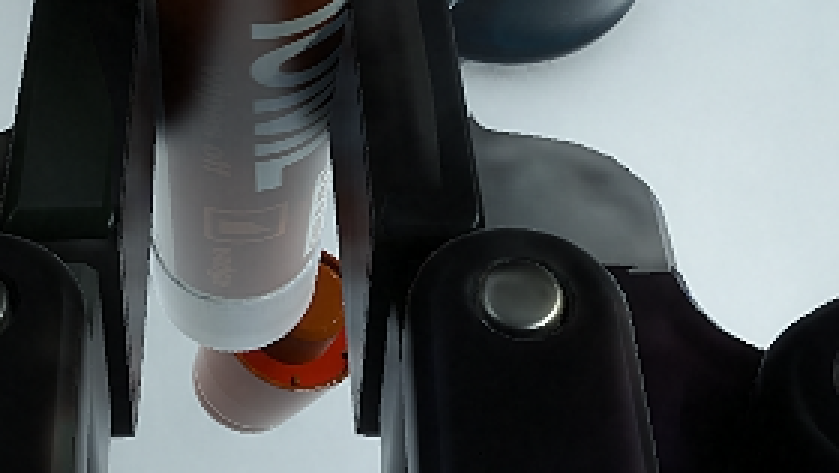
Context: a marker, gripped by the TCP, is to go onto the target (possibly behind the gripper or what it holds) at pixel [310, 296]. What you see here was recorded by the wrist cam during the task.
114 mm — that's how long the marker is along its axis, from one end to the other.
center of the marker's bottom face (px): (234, 275)
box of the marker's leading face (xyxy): [154, 200, 314, 353]
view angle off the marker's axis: 20°
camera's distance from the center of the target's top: 17.6 cm
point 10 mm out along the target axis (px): (337, 261)
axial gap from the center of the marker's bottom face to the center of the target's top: 2.7 mm
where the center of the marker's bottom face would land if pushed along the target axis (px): (228, 284)
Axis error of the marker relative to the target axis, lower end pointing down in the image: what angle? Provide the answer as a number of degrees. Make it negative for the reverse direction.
-5
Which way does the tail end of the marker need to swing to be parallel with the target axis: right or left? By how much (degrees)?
right, 14°
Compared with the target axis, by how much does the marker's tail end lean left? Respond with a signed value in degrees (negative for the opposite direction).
14
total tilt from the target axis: 15°
